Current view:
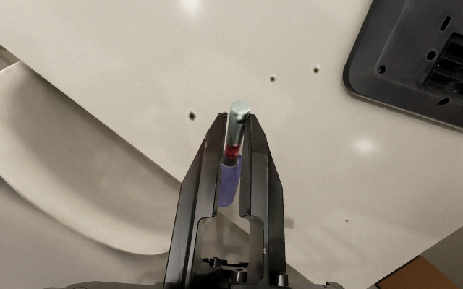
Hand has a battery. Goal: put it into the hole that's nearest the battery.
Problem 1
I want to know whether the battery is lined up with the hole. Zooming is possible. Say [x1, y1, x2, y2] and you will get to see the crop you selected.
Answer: [190, 90, 290, 190]
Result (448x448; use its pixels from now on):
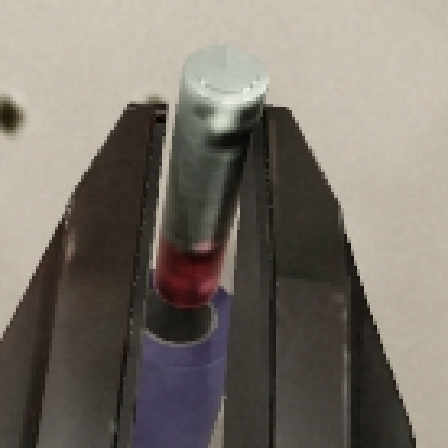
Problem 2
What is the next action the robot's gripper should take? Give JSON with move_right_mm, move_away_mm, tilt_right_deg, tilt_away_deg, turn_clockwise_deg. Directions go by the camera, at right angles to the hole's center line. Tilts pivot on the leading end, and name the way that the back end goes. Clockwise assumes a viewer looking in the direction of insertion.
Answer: {"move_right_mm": -0.4, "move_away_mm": -1.7, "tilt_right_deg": 0, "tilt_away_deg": 11, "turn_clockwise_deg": 0}
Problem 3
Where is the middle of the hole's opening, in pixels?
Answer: (176, 314)
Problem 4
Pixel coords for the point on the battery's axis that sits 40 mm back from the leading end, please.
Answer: (221, 99)
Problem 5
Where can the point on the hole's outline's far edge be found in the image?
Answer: (181, 288)
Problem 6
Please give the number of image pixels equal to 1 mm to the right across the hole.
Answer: 6.2
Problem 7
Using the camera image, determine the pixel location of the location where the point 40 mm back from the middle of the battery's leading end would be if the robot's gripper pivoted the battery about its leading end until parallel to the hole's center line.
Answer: (230, 64)
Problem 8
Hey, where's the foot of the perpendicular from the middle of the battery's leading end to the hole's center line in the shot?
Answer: (180, 294)
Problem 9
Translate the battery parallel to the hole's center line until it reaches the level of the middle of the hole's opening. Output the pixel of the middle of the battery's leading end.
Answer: (180, 307)
